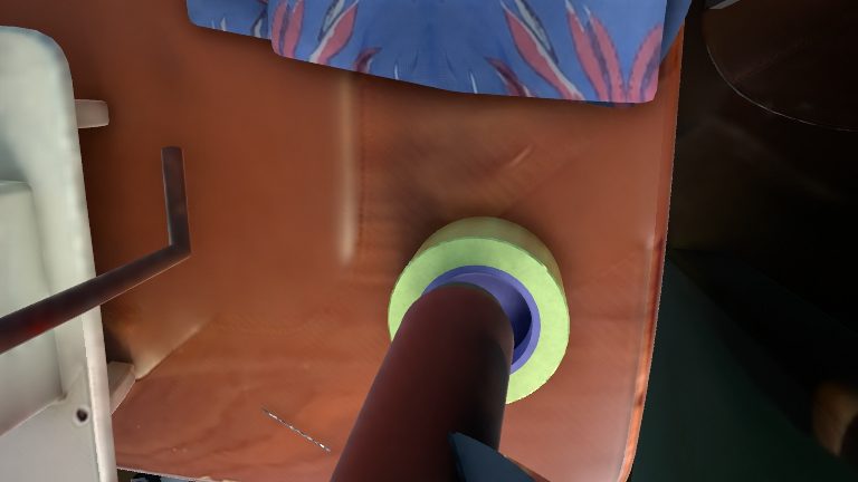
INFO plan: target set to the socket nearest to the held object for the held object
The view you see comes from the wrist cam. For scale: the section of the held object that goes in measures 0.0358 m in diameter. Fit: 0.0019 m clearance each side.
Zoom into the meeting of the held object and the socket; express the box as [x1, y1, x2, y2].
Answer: [210, 62, 630, 482]
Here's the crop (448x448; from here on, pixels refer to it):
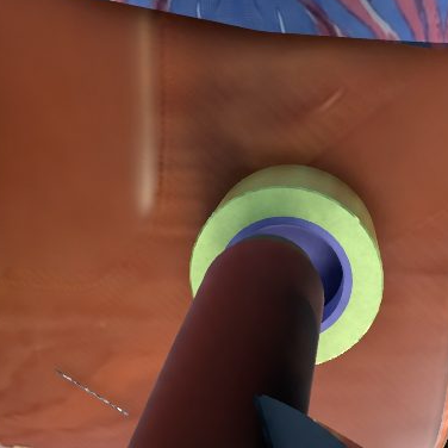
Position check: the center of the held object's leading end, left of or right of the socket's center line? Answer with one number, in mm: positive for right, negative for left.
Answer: -5.2
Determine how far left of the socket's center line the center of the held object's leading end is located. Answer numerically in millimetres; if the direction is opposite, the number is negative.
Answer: 5.2
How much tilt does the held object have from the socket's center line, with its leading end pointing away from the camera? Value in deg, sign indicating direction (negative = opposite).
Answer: 1
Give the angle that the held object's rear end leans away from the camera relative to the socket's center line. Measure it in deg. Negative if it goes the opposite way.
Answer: -1
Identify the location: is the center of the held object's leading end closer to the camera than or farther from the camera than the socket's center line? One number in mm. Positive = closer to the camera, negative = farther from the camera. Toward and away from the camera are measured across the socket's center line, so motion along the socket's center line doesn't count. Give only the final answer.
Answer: 2.9
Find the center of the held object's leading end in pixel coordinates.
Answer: (266, 282)
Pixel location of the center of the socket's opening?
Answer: (283, 280)
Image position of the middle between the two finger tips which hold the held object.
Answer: (192, 428)
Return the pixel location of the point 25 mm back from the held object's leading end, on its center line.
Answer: (256, 315)
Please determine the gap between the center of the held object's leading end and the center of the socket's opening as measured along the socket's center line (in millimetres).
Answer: 11.7
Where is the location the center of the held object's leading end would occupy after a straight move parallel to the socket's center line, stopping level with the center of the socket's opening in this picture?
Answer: (270, 268)
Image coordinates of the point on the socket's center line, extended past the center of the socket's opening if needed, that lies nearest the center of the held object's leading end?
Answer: (280, 294)
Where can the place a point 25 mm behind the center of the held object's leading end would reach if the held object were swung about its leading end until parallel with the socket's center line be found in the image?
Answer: (256, 317)
